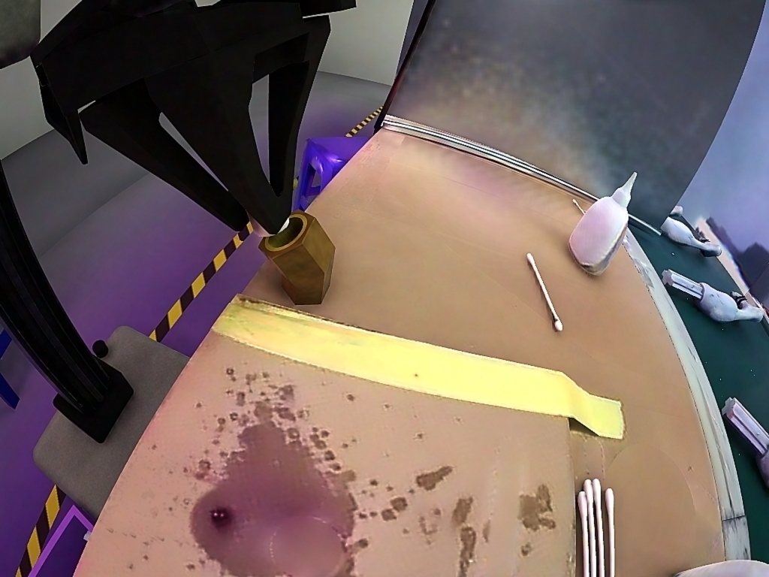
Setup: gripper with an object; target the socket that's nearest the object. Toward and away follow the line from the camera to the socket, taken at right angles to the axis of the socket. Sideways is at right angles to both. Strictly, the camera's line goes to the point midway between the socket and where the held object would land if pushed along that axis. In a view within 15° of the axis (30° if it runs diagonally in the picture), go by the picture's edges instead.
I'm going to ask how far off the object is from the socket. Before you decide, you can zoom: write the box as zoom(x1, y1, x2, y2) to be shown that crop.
zoom(240, 200, 340, 300)
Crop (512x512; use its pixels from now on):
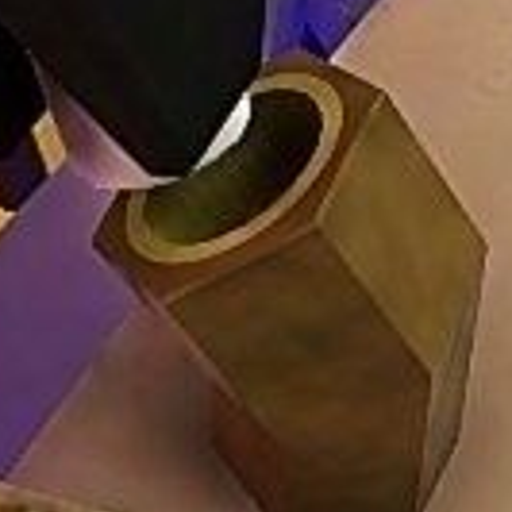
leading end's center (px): [160, 135]
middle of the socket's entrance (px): [231, 164]
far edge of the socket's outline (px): [198, 124]
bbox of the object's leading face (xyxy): [70, 83, 251, 191]
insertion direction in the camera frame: [0.33, 0.57, 0.75]
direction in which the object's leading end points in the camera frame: [0.07, 0.72, 0.70]
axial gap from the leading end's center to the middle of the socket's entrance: 4.4 mm
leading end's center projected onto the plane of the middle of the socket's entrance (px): [187, 170]

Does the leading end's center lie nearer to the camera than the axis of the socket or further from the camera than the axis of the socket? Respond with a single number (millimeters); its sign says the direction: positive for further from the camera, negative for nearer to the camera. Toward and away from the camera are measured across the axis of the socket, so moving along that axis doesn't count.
3.8

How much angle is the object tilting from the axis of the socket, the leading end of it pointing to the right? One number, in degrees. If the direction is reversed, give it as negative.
-17

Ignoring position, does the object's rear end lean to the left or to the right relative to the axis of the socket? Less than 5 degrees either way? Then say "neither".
right
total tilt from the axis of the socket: 18 degrees
